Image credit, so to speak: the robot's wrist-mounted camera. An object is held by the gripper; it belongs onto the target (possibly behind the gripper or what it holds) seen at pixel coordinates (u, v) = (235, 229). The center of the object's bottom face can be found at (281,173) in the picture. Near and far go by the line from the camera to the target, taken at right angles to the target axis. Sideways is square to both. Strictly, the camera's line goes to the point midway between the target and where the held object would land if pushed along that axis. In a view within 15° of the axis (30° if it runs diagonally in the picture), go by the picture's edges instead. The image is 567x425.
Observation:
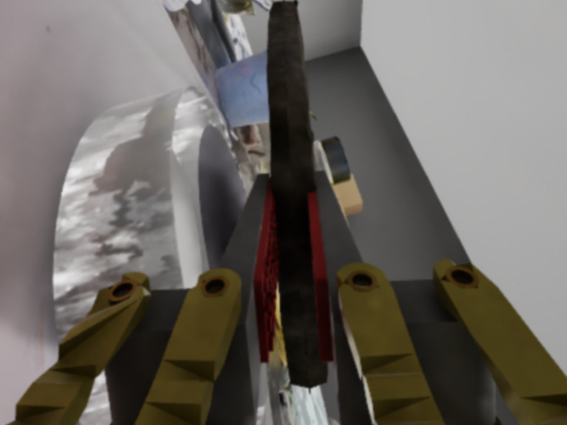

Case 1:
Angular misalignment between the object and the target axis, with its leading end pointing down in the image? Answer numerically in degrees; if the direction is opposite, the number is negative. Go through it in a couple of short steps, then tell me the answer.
Leading end at (281,173)
10 mm back along its center line: (297,172)
If it were straight, that would be at (296,168)
The difference has a component of 3.4 px down in the image
At about 1.67 px/mm, that's 3.4 / 1.67 = 2.0 mm
Its rear end leans asin(2.0 / 10) = 12° that way, so its leading end points up in the image
=> -12
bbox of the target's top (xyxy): [199, 124, 264, 370]
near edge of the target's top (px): (206,246)
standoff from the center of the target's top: 37.5 mm
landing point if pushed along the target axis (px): (223,189)
